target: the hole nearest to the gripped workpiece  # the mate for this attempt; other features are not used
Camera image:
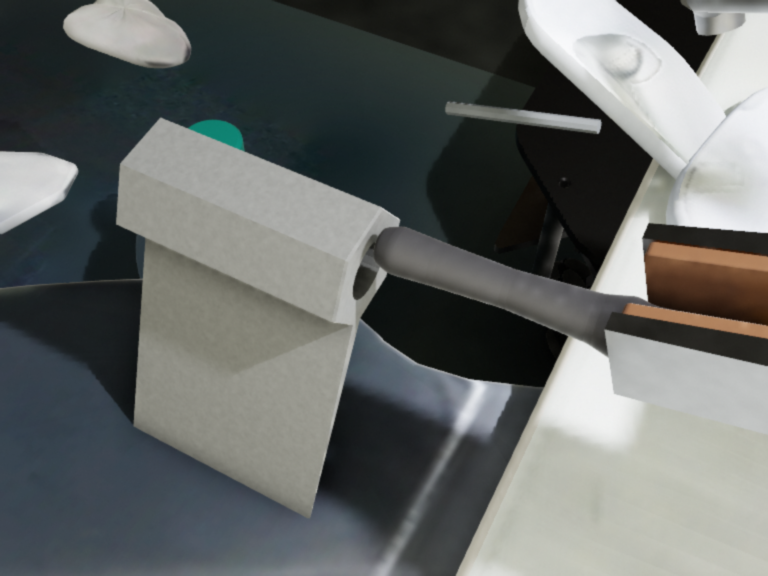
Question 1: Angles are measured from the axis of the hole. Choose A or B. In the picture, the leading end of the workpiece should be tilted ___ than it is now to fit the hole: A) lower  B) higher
B

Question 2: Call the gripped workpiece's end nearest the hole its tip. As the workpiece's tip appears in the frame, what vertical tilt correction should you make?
Tip tilted up

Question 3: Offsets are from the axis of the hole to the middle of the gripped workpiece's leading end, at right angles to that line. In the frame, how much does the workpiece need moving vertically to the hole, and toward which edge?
5.2 mm, toward the bottom edge

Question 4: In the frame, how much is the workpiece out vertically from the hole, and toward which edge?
5.2 mm, toward the top edge
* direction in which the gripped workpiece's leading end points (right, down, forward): [-0.89, -0.32, 0.32]
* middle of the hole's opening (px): (368, 269)

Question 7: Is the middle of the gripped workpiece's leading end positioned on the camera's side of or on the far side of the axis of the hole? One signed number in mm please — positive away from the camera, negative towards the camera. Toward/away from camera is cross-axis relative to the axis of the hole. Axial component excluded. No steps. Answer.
-7.2

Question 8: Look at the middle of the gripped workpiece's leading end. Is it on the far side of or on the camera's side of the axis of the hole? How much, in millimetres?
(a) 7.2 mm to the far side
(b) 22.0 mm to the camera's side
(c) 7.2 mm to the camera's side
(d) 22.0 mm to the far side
c
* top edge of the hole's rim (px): (381, 238)
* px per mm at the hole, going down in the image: 5.1
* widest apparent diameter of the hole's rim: 66 px
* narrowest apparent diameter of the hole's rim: 20 px
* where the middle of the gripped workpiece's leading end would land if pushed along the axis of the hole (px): (369, 240)
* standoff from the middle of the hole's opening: 1.7 mm

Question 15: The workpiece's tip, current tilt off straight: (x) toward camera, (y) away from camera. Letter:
y

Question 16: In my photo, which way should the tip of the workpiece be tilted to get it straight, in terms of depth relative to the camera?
Toward the camera
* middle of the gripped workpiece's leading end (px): (376, 243)
